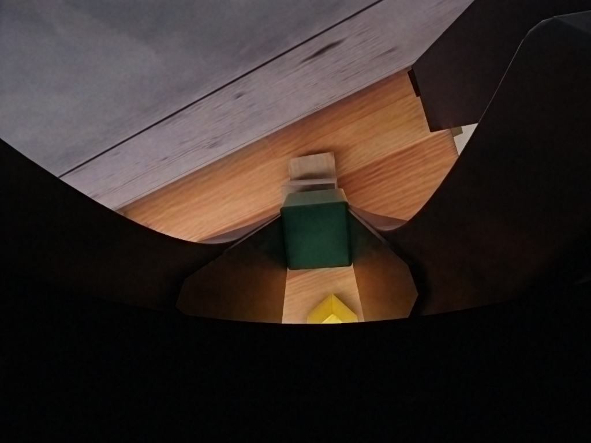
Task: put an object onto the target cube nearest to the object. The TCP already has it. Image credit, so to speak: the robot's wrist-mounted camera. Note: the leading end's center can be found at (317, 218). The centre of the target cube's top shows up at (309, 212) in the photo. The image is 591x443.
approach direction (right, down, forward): [0.11, -0.24, 0.96]
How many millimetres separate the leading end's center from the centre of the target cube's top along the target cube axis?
Hard to tell when looking along the axis: roughly 1 to 17 mm. A side view would settle it.
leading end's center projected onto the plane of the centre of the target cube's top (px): (317, 216)
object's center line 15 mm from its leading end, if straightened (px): (316, 225)
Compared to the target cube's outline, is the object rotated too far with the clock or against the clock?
against
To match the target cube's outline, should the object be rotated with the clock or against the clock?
with
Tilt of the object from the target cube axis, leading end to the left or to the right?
left
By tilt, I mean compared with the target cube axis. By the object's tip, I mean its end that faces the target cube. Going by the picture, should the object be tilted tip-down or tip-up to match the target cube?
tip-down
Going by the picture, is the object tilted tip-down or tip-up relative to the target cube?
tip-up
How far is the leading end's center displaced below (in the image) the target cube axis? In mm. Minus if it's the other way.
2.0
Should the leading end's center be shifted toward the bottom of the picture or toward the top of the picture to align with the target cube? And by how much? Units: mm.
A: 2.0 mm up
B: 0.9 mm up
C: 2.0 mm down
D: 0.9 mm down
A
